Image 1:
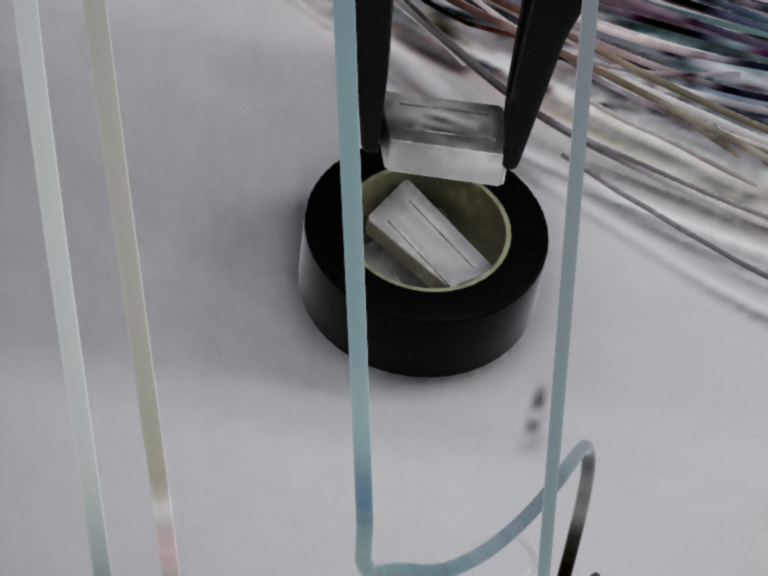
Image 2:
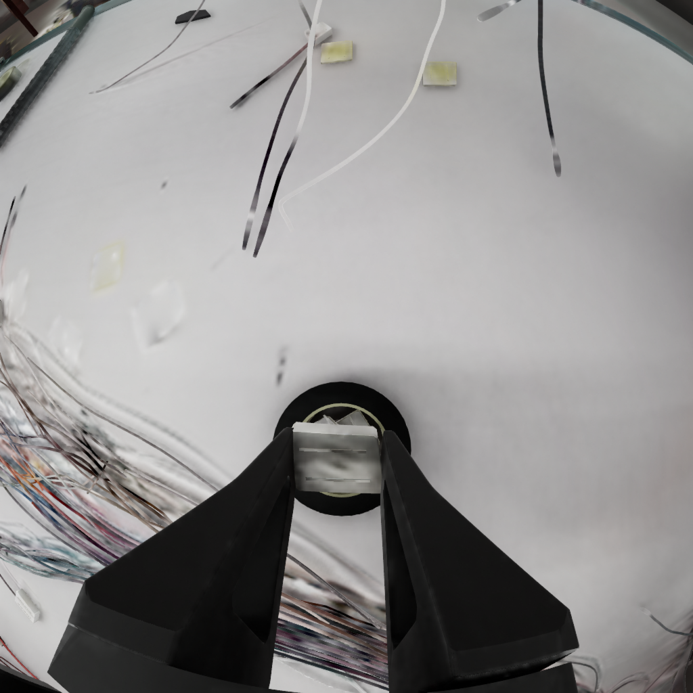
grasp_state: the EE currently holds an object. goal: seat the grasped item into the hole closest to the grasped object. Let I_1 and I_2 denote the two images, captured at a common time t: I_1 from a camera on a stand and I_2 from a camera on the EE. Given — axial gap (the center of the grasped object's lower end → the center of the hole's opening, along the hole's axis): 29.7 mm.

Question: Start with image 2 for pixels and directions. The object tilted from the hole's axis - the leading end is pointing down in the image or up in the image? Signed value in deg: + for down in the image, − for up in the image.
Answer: -14

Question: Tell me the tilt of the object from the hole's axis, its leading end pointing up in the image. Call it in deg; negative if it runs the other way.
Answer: +14

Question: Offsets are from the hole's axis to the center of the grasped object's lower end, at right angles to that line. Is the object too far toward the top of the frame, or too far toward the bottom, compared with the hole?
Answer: Too far toward the top

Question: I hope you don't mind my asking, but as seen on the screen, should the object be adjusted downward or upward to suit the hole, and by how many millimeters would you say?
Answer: Downward, 5.2 mm

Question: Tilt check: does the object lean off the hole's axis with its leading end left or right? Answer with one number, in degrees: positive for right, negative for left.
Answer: 0
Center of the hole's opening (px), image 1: (427, 226)
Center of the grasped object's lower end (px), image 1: (438, 154)
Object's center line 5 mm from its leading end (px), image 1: (441, 135)
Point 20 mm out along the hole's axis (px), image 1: (437, 167)
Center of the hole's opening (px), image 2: (341, 451)
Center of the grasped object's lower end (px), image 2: (339, 452)
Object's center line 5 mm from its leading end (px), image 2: (338, 459)
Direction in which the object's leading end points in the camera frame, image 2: [0.03, -0.14, 0.99]
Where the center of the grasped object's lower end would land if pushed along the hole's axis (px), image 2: (342, 438)
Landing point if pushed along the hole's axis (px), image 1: (423, 242)

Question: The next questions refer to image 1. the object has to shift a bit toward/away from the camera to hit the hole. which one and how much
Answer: away, 5.2 mm

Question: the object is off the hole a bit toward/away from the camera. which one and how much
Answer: toward, 5.2 mm
